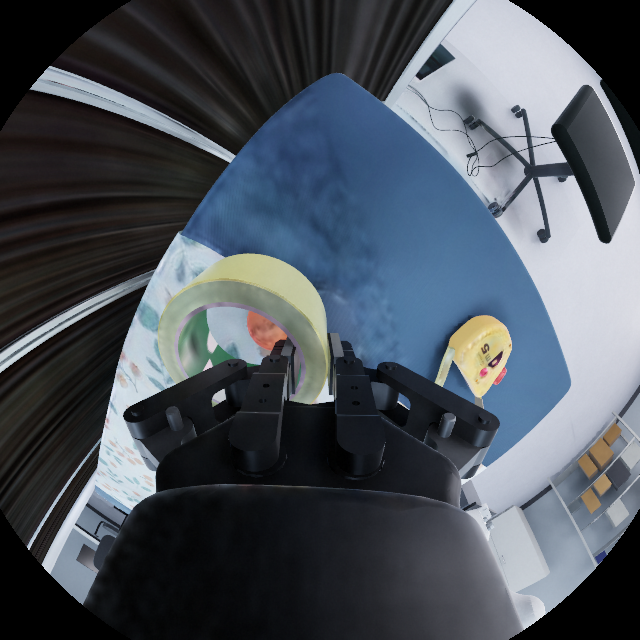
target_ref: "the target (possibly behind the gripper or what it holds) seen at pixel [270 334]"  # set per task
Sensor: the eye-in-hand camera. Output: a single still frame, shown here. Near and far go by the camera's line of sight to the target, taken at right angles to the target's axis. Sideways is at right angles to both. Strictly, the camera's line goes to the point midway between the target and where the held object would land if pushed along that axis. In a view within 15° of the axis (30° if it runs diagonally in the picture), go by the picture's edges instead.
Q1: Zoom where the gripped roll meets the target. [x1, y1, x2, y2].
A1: [130, 250, 310, 430]
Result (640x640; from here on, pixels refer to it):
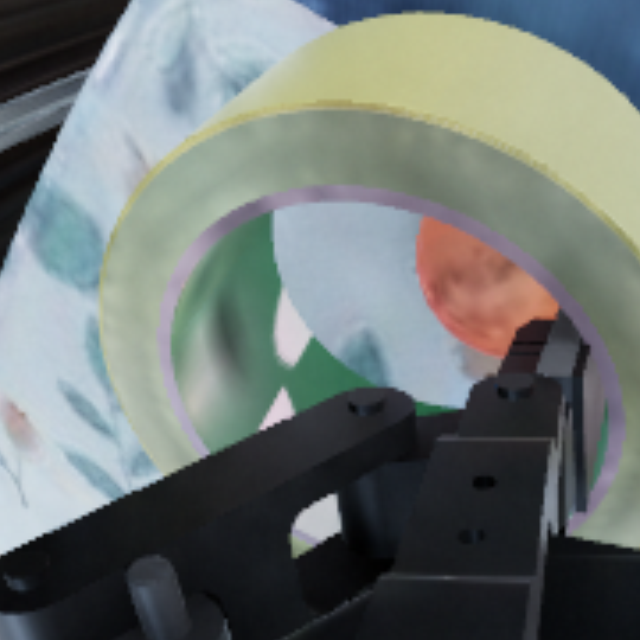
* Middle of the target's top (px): (499,299)
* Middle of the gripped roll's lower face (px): (441,263)
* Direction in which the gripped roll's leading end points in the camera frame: [0.00, -0.48, 0.88]

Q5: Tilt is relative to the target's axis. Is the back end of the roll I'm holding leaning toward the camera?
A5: No.

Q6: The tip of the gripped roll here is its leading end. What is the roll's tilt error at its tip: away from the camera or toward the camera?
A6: The tip is off by 6° toward the camera.

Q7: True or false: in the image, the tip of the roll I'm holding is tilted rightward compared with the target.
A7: False

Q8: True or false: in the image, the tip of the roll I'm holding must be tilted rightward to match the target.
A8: True

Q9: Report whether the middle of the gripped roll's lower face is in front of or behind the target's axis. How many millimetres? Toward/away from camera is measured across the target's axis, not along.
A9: In front, 5.5 mm

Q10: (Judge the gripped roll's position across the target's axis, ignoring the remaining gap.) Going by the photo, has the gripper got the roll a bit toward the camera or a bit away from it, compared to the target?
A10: A bit toward the camera, 5.5 mm.

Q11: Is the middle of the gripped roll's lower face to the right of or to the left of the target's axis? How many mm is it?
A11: Left, 14.1 mm

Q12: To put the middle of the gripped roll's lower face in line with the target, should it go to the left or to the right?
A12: Right
